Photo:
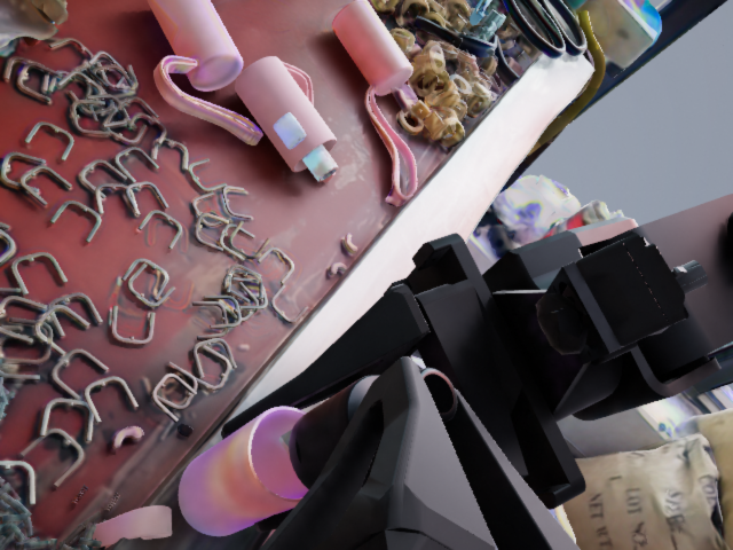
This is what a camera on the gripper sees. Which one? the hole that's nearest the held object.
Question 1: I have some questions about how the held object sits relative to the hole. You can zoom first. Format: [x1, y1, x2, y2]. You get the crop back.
[240, 260, 530, 550]
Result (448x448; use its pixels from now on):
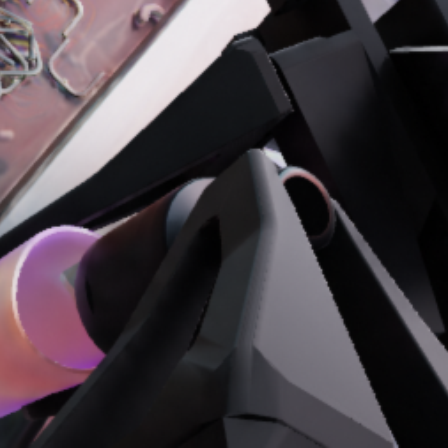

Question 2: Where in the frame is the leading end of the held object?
(132, 299)

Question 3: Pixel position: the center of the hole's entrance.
(78, 298)

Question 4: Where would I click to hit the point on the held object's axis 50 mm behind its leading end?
(294, 211)

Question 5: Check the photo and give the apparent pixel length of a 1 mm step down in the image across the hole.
5.0

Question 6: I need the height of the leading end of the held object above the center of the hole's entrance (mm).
12.3 mm

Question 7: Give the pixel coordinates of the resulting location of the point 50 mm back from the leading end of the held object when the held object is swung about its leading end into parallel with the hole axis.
(291, 219)

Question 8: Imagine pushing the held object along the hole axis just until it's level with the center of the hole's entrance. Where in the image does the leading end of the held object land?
(102, 314)

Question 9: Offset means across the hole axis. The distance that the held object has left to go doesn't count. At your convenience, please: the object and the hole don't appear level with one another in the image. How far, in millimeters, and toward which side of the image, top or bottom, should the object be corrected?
Toward the top, 5.2 mm

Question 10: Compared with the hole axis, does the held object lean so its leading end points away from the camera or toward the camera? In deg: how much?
toward, 2°

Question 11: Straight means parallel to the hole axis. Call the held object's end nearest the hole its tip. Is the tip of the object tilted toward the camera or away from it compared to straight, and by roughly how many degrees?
Toward the camera, 2°

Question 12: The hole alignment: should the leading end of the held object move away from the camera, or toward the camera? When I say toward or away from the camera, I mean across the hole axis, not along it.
toward

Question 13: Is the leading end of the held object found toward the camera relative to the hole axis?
no
